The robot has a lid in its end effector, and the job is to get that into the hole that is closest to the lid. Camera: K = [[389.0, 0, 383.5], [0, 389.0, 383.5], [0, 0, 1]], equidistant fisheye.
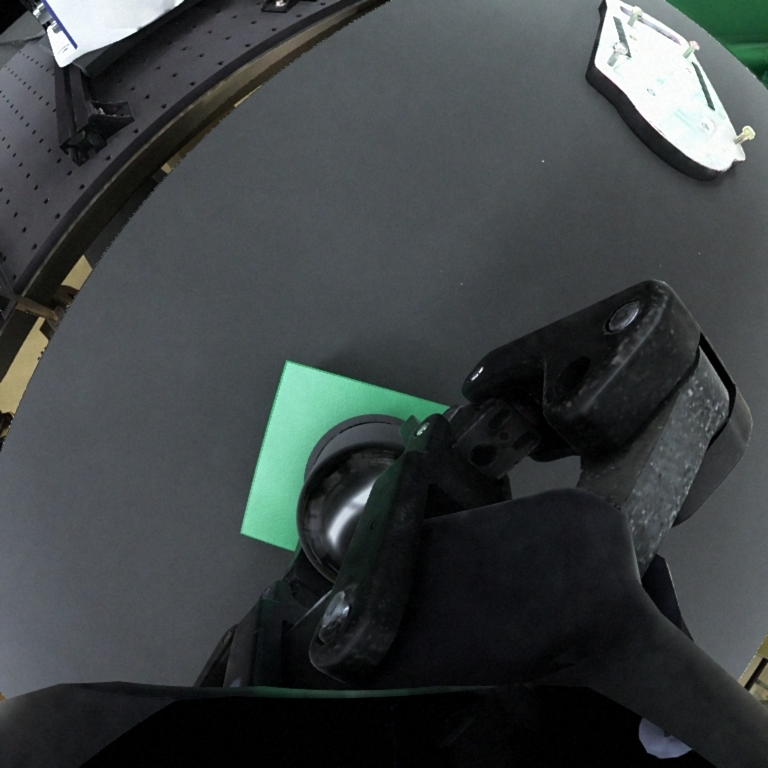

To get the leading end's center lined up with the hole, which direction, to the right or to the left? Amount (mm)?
1 mm left

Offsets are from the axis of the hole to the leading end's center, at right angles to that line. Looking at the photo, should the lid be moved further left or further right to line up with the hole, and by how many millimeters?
Further left, 1 mm

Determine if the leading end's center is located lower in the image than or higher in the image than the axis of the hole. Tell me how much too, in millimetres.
0 mm

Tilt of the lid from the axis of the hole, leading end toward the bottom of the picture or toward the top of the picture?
Up

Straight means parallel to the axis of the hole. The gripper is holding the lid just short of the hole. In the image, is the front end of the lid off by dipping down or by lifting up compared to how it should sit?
up
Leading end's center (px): (377, 487)
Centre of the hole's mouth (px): (374, 485)
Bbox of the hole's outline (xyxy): [311, 421, 438, 545]
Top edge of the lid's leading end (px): (377, 422)
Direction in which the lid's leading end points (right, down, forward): [-0.02, -0.05, 1.00]

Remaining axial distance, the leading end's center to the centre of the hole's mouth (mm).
Unclear when looking along the axis: roughly 0 to 8 mm. A look from the side would settle it.
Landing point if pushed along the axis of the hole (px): (376, 484)
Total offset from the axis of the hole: 1 mm
